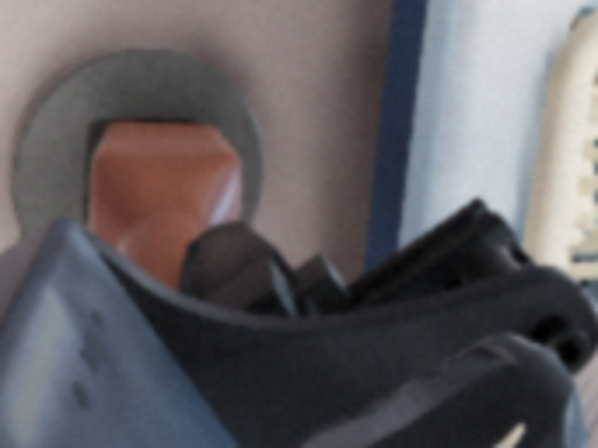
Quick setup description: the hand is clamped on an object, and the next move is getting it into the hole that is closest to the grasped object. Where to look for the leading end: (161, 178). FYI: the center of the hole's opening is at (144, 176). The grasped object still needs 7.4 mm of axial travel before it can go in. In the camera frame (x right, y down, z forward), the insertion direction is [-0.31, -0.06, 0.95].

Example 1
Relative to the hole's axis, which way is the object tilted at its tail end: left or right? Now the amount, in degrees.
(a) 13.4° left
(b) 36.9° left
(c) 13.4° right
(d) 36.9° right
a

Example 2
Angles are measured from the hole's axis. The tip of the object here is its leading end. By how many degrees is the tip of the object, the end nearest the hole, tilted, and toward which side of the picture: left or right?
13.4° to the right

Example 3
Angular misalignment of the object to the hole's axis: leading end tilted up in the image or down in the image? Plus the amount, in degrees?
2.4° up

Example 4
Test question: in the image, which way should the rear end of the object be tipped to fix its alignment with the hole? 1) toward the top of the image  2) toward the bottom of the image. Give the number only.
1

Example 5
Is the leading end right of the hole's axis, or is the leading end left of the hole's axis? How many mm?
3.1 mm right
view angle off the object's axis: 15.7°
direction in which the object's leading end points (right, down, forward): [-0.08, -0.11, 0.99]
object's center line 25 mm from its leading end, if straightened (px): (186, 200)
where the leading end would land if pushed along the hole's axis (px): (155, 172)
